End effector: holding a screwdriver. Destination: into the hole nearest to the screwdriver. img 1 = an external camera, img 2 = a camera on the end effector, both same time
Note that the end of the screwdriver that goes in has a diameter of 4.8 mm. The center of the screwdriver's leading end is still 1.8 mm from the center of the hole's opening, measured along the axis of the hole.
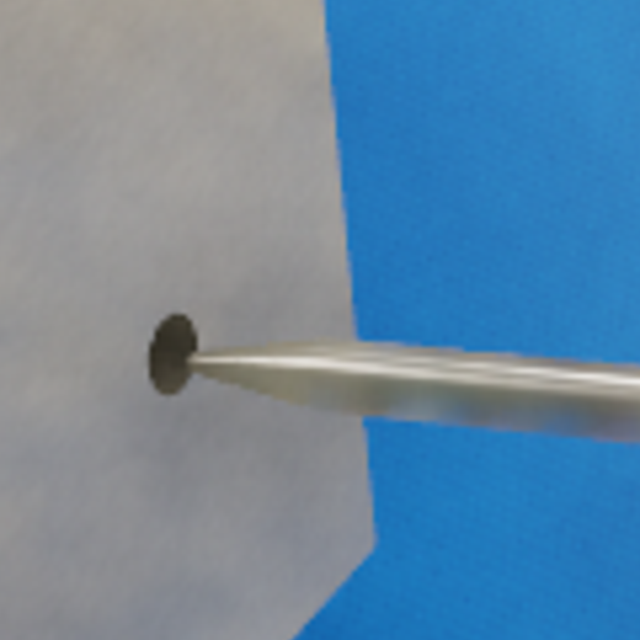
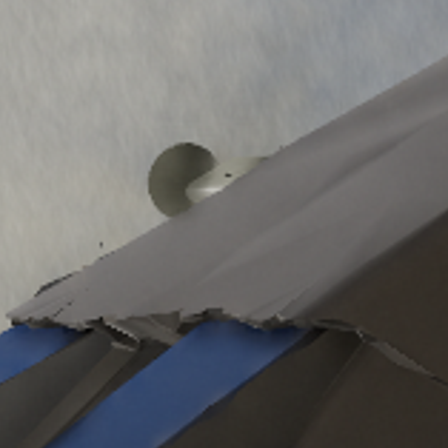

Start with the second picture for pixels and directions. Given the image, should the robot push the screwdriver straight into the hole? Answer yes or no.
No. Swing the screwdriver's tail end 3 degrees left and 11 degrees toward the bottom of the picture, pivoting on its leading end. Then push it straight in.
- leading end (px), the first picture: (193, 362)
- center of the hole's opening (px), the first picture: (173, 354)
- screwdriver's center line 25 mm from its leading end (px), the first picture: (568, 399)
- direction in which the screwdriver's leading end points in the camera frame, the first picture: [-0.96, -0.08, 0.28]
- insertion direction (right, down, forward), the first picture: [-0.88, -0.10, 0.47]
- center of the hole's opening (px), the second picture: (184, 181)
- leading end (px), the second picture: (194, 191)
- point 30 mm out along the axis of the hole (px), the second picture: (337, 280)
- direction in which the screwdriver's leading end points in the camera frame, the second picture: [-0.37, -0.01, 0.93]
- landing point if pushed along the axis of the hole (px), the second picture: (187, 186)
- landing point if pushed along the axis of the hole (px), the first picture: (170, 358)
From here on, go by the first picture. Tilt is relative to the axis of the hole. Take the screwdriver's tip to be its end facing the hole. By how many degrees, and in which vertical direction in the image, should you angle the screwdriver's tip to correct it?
2° up
